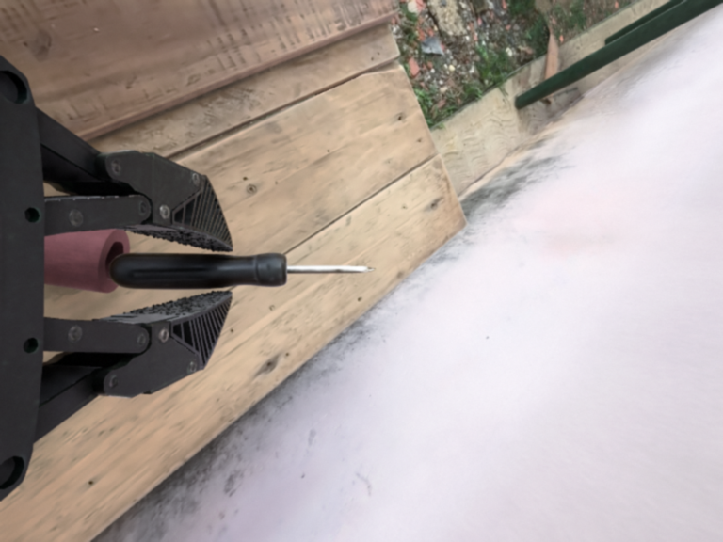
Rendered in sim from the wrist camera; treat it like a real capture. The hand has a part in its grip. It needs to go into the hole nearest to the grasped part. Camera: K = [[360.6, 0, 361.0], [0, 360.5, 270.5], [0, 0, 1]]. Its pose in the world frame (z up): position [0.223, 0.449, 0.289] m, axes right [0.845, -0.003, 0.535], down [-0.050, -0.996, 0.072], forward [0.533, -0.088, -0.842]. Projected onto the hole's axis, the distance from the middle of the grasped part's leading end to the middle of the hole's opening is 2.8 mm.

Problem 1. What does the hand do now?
Swing the part's back end 10 degrees down in the image and 3 degrees away from the camera, pivoting on its leading end. Move the part 5.4 mm up in the image and 9.5 mm away from the camera. Then push it straight in.

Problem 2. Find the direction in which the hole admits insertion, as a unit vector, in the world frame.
[-0.92, 0.19, -0.35]

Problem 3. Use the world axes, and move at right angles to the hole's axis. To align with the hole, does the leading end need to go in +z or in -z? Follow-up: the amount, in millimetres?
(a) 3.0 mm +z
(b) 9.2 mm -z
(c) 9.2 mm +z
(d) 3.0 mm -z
b

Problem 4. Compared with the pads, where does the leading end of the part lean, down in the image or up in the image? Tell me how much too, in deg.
Down, 1 degree

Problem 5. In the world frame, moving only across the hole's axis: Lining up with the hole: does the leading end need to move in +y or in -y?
+y

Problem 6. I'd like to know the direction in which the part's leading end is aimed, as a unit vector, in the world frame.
[-0.93, 0.02, -0.37]

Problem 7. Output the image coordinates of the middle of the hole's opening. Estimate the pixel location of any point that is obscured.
(115, 260)

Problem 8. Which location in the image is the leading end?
(110, 270)

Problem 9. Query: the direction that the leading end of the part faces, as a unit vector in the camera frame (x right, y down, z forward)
[-0.98, 0.00, -0.18]

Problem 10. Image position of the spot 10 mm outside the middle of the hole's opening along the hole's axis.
(135, 263)

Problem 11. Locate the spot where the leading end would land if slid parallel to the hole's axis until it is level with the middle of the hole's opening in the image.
(104, 269)

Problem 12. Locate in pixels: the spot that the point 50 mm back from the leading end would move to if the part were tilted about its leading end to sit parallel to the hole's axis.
(211, 285)
